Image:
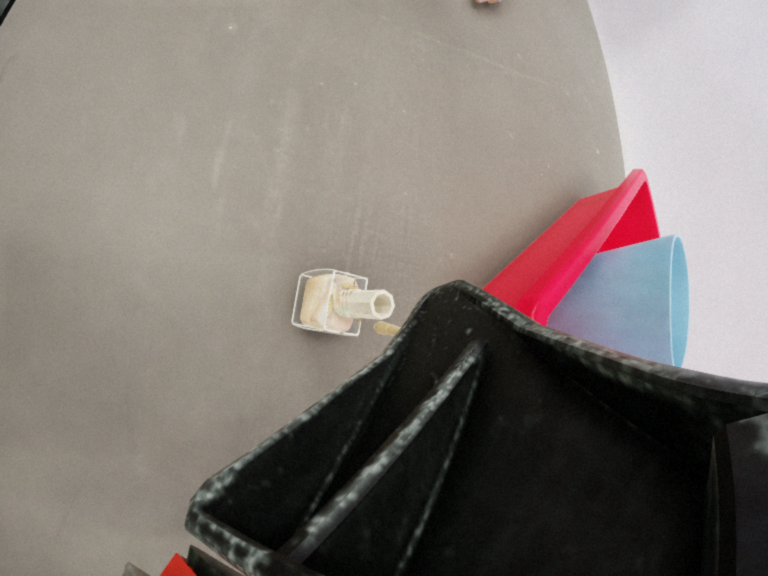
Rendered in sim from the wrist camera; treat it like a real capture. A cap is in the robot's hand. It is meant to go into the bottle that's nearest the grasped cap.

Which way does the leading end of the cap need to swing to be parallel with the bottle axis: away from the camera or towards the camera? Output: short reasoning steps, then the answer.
If it were straight, the cap would be seen about 35° from end-on
It's seen about 30° from end-on
Its rear end leans 35 - 30 = 5° towards the camera, so its leading end points away from the camera
Final answer: Towards

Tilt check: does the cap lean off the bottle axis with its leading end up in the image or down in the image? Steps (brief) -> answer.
Leading end at [375, 326]
10 mm back along its center line: [390, 329]
If it were straight, that would be at [392, 328]
The difference has a component of 1.4 px down in the image
At about 3.0 px/mm, that's 1.4 / 3.0 = 0.5 mm
Its rear end leans asin(0.5 / 10) = 3° that way, so its leading end points up in the image
Final answer: Up

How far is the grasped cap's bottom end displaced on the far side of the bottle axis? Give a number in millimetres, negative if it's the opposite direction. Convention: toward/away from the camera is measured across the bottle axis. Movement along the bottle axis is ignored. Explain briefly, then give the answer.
Leading end at [375, 326], bottle at [382, 304]
Gap along the axis ≈ 3.5 mm
Pushed straight in, it lands at [370, 325]
Its miss has a component of 10.6 px towards the camera
Scale that way ≈ 2.25 px/mm
Offset = 10.6 / 2.25 = 4.7 mm
Final answer: -4.7

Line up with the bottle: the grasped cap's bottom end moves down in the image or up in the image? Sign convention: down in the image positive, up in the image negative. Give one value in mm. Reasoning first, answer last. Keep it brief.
Leading end at [375, 326], bottle at [382, 304]
Gap along the axis ≈ 3.5 mm
Pushed straight in, it lands at [370, 325]
Its miss has a component of 22.0 px down in the image
Scale that way ≈ 2.73 px/mm
Offset = 22.0 / 2.73 = 8.1 mm
Final answer: -8.1
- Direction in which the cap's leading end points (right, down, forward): [-0.51, -0.02, 0.86]
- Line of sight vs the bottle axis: 36 deg
